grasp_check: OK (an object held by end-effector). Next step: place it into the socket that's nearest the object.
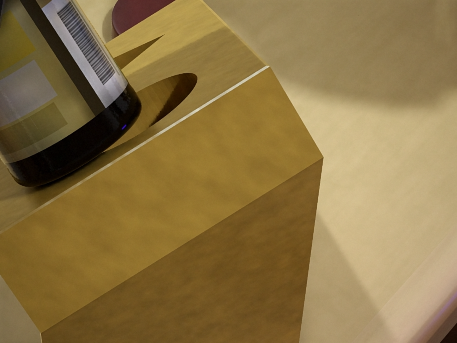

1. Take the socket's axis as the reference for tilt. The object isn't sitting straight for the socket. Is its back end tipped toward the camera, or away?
Away
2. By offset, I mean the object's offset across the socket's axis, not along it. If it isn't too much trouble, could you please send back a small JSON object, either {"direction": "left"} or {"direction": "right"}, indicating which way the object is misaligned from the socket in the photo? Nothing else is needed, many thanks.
{"direction": "left"}
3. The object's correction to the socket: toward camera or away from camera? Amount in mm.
Away from camera, 5.5 mm.
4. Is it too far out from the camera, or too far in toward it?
Too far in toward the camera, 5.5 mm.
